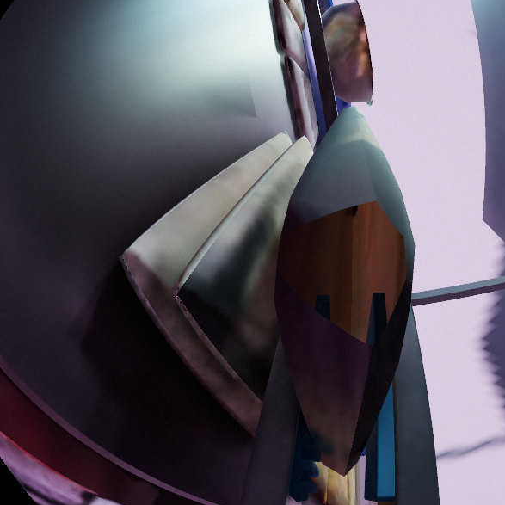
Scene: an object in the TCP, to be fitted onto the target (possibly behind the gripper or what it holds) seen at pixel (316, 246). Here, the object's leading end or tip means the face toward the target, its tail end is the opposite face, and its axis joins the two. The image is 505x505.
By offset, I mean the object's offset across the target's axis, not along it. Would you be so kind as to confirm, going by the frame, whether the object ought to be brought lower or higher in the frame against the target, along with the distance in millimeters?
Lower, 11.4 mm
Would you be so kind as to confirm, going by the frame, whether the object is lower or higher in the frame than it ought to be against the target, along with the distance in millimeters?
Higher, 11.4 mm
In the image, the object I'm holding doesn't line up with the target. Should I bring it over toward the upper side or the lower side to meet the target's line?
lower
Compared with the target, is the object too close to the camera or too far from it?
Too close
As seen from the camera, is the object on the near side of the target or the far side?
near
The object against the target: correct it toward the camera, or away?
away
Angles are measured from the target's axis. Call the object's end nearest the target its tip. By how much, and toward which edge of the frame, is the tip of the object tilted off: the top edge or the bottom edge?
9° toward the top edge
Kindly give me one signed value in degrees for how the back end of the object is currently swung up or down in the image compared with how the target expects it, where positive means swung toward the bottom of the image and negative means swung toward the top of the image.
+9°
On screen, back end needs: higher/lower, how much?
Higher, 9°
